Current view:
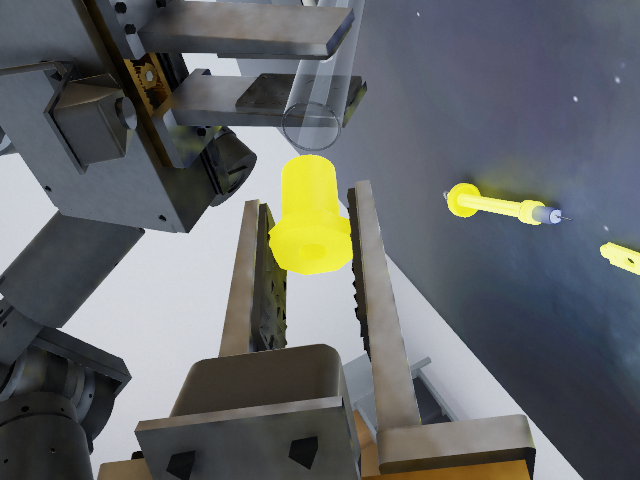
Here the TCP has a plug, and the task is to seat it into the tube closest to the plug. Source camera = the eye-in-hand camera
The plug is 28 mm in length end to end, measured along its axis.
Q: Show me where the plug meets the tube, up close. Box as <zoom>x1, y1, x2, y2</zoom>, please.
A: <zoom>200, 30, 420, 250</zoom>
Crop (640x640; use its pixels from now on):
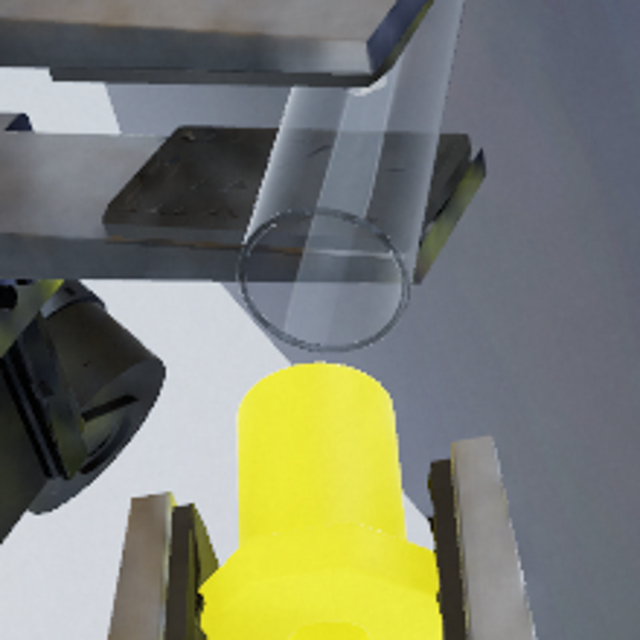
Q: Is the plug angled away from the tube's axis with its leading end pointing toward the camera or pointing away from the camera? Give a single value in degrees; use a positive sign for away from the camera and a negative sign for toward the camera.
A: -7.5
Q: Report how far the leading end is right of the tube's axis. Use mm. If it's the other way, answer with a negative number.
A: 2
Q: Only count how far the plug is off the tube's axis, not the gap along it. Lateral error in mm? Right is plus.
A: 2 mm
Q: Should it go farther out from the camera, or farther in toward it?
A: Farther in toward the camera, 3 mm.
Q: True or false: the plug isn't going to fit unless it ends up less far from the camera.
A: True
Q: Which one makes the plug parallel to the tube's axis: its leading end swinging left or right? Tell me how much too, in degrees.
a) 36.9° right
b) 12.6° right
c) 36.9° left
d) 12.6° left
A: b
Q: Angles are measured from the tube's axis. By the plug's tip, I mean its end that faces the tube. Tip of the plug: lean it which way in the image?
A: Right
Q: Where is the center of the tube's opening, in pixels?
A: (322, 284)
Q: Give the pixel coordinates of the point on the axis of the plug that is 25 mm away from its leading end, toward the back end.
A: (327, 615)
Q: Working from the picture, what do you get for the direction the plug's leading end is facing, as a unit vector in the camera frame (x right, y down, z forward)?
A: [-0.06, -0.82, 0.57]
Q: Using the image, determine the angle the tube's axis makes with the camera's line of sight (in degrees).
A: 36.3°
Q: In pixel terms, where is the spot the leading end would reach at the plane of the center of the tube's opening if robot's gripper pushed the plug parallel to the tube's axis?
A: (339, 310)
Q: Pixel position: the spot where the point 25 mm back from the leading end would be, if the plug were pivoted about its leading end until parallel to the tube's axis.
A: (275, 585)
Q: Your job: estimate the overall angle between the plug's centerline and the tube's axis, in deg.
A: 14.7°
